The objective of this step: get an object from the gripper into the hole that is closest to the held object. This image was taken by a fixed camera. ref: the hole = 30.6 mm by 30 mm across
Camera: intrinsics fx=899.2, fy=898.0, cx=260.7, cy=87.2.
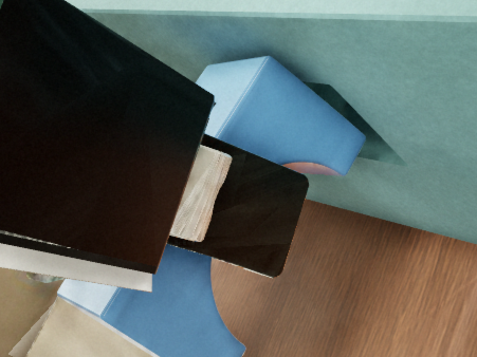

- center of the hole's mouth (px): (324,120)
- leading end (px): (285,98)
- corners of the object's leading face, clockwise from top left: (207,63), (270,53), (369,137), (298,136)
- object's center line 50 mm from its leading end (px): (163,298)
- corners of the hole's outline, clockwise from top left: (241,74), (330,84), (410,167), (318,149)
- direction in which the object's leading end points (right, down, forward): [0.50, -0.80, 0.32]
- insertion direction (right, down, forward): [0.50, -0.80, 0.32]
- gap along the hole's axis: 1 mm
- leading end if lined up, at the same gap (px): (321,125)
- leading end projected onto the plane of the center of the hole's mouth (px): (288,93)
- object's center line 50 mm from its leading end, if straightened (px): (162,298)
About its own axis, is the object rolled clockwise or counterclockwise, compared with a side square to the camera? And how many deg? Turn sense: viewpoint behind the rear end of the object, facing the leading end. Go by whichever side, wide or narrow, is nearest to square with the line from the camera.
clockwise, 25 degrees
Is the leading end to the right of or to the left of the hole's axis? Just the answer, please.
left
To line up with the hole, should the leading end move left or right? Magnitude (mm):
right, 10 mm
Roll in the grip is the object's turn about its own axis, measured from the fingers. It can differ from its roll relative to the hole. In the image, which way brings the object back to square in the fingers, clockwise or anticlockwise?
clockwise
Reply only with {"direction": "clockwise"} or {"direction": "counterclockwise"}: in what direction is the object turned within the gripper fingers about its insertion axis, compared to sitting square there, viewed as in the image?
{"direction": "counterclockwise"}
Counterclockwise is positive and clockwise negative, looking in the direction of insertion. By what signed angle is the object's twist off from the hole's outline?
+11°
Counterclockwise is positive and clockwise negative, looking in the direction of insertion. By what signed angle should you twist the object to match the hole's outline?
-11°
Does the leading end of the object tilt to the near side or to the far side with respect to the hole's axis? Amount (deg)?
0 degrees
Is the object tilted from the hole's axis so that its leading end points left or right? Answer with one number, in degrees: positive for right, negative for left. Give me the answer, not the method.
0
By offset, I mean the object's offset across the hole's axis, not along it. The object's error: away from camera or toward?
Toward the camera.
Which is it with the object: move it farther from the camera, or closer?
Move it farther from the camera, 3 mm.
